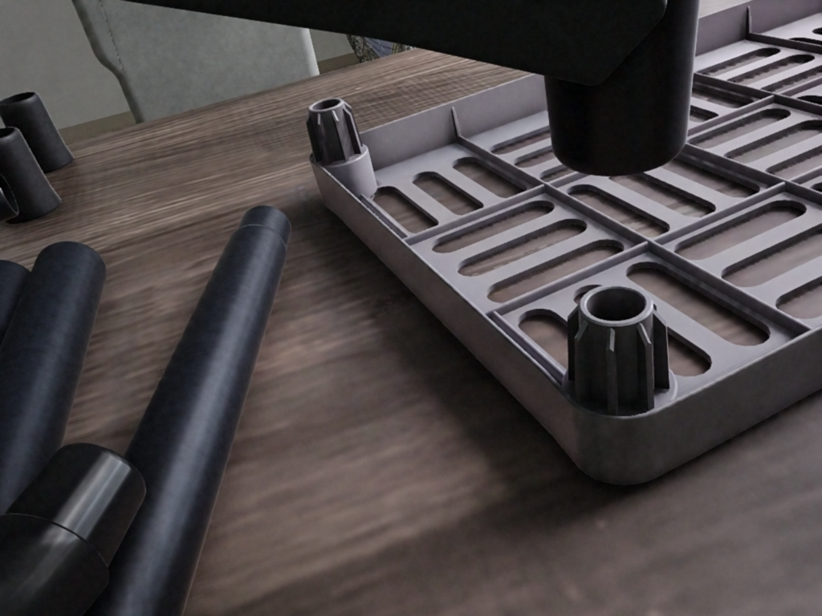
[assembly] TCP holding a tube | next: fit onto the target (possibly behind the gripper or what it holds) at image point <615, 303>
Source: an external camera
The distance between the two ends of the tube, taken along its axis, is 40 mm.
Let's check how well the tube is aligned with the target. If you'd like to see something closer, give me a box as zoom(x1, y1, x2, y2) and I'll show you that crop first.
zoom(382, 50, 822, 490)
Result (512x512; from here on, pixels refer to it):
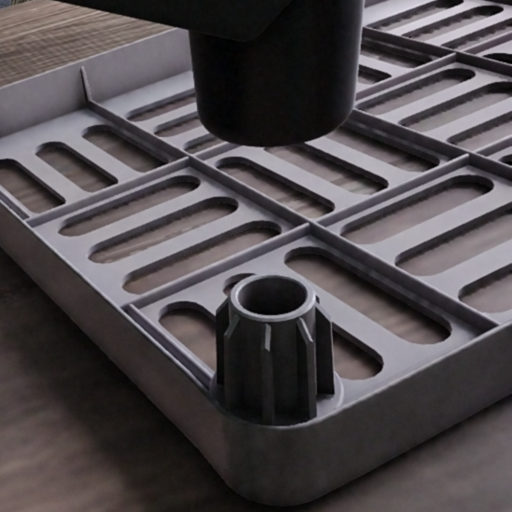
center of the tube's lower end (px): (274, 114)
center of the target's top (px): (271, 294)
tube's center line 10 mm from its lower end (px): (273, 50)
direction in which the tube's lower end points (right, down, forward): [0.18, 0.78, 0.60]
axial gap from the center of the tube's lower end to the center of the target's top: 32 mm
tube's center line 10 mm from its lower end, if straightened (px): (273, 49)
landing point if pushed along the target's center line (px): (276, 285)
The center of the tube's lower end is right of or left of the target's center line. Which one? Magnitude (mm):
1 mm right
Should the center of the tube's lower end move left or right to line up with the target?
left
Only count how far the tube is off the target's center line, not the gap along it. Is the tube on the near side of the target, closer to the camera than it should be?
No
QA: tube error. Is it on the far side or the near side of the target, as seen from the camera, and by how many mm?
Far side, 3 mm
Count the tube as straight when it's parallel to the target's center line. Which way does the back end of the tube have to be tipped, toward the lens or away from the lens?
Away from the lens
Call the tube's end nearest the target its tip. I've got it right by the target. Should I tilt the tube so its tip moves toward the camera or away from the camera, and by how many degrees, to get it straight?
Tip toward the camera, 3°
